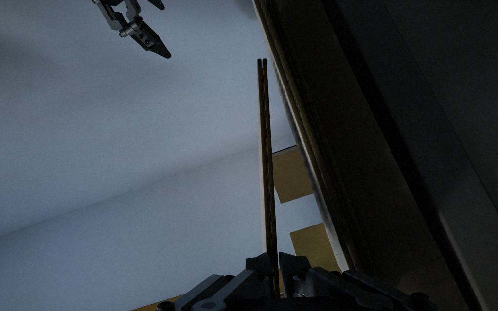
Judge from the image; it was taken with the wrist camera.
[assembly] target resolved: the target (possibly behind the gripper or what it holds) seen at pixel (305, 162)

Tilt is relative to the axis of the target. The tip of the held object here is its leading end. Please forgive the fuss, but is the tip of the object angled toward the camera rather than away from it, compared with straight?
No
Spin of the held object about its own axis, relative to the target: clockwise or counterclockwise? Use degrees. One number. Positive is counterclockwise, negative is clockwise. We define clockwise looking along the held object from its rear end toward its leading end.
2
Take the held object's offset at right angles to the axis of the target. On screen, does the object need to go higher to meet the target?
Yes
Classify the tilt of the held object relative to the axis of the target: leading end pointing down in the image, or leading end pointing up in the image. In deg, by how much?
Down, 16°
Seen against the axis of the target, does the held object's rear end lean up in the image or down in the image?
Up
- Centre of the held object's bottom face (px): [269, 208]
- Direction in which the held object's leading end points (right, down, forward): [1.00, -0.04, -0.01]
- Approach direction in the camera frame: [0.94, -0.32, -0.12]
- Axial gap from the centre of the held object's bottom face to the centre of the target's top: 43.0 mm
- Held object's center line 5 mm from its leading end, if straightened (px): [264, 210]
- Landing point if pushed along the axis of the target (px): [316, 193]
